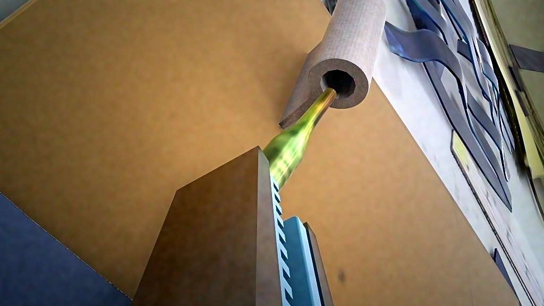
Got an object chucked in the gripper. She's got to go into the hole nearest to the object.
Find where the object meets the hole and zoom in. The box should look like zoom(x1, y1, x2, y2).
zoom(260, 50, 380, 170)
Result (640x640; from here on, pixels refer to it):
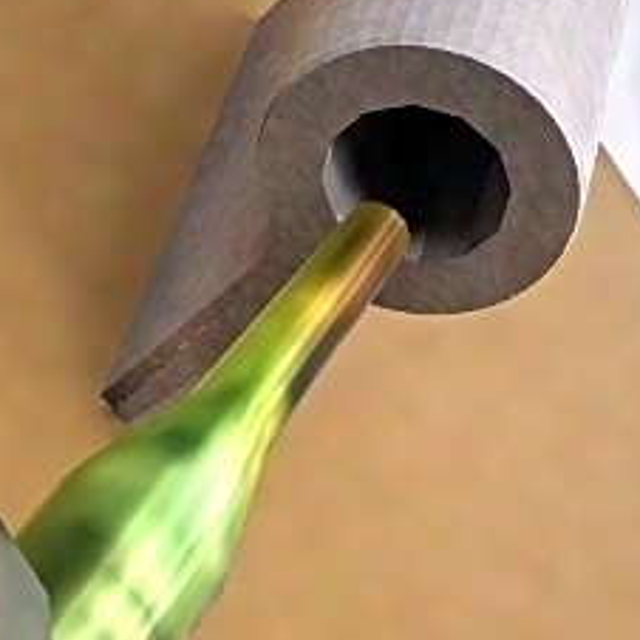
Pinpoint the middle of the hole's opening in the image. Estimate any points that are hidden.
(415, 185)
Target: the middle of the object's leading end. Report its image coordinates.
(377, 231)
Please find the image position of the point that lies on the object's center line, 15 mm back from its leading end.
(244, 402)
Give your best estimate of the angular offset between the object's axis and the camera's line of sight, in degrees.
38
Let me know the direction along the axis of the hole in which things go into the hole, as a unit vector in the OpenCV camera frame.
[0.28, -0.67, 0.69]
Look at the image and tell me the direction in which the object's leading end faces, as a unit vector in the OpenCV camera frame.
[0.46, -0.57, 0.68]
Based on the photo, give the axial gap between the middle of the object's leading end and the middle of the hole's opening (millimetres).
2.6
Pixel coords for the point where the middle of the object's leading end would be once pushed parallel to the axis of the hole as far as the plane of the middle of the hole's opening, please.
(388, 199)
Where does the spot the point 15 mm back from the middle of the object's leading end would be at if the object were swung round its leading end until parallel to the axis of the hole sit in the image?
(310, 436)
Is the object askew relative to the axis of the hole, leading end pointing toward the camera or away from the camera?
away
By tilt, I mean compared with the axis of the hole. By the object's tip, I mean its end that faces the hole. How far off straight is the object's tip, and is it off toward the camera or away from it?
2°, away from the camera
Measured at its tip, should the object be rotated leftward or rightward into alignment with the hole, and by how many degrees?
Leftward, 12°
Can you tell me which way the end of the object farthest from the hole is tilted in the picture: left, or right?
Left
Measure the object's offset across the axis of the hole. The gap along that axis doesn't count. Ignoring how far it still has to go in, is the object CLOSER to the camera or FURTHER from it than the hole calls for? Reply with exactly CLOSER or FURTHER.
FURTHER
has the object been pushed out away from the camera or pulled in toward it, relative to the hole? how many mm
pushed out away from the camera, 1.3 mm
